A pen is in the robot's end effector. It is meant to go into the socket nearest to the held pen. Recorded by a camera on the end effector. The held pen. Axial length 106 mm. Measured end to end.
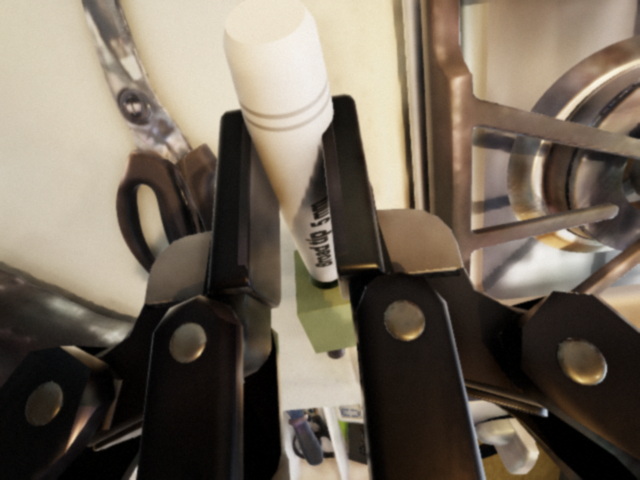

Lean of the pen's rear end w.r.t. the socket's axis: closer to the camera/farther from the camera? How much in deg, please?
Closer, 23°
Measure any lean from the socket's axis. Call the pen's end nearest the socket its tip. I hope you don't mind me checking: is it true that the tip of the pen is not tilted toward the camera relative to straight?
Yes
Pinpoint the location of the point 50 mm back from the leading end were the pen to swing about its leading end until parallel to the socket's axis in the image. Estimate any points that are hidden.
(300, 173)
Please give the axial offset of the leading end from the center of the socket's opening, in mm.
6.4 mm
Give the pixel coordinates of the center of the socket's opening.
(327, 273)
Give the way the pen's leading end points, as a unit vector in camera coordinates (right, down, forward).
[0.10, 0.39, 0.92]
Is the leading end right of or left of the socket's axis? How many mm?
Right, 0.4 mm
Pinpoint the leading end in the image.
(326, 263)
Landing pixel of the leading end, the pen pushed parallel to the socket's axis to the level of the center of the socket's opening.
(328, 271)
